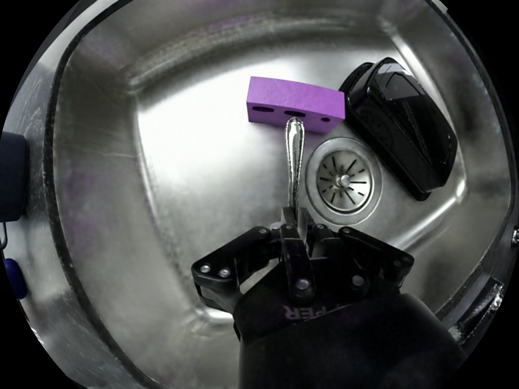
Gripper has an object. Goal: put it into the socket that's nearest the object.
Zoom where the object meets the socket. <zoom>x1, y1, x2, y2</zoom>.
<zoom>260, 90, 360, 190</zoom>
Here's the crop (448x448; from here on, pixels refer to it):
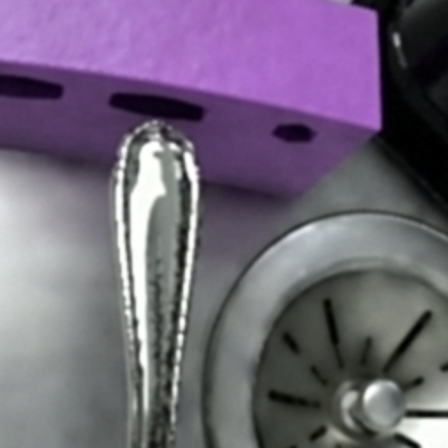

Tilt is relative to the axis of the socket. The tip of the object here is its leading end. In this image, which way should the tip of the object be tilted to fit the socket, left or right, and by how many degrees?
Right, 5 degrees

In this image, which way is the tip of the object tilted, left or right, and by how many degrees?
Left, 5 degrees

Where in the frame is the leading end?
(155, 124)

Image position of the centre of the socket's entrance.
(158, 107)

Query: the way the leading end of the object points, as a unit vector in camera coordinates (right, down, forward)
[0.04, -1.00, 0.00]

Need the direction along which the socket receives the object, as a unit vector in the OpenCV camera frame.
[0.12, -0.99, -0.01]

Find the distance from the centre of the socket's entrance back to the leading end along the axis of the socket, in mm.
5

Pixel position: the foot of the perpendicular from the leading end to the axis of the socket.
(156, 124)

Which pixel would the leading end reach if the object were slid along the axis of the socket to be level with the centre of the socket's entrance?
(157, 106)

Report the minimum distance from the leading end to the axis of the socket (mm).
0
